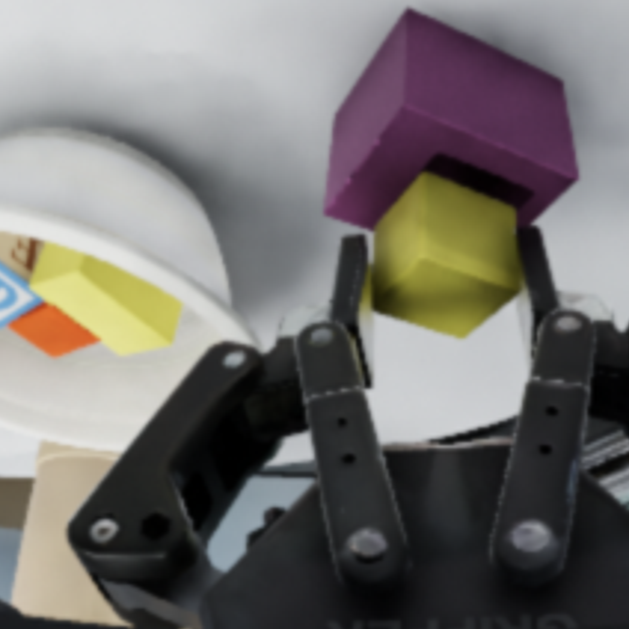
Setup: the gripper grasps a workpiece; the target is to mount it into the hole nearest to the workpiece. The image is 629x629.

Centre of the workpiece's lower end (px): (444, 215)
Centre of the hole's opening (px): (459, 204)
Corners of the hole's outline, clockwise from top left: (437, 150), (537, 191), (477, 249), (383, 216)
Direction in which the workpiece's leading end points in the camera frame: [0.02, -0.81, 0.58]
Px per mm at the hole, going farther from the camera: 2.4
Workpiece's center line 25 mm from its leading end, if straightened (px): (445, 293)
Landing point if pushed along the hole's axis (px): (444, 212)

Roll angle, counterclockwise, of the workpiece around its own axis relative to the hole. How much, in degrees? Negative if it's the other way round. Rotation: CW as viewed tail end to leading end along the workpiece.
-1

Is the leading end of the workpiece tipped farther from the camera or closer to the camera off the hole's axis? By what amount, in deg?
0°

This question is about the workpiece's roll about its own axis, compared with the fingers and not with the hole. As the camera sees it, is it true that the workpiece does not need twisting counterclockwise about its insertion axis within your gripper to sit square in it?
No

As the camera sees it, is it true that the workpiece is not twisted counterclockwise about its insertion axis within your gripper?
Yes

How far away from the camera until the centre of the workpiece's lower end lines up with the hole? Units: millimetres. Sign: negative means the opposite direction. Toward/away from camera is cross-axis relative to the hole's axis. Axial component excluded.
-3.4

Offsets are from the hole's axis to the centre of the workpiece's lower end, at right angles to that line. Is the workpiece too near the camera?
No

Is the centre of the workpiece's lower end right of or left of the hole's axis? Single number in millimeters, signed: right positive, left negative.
-4.1

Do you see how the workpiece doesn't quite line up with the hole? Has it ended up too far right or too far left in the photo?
It's ended up too far left.
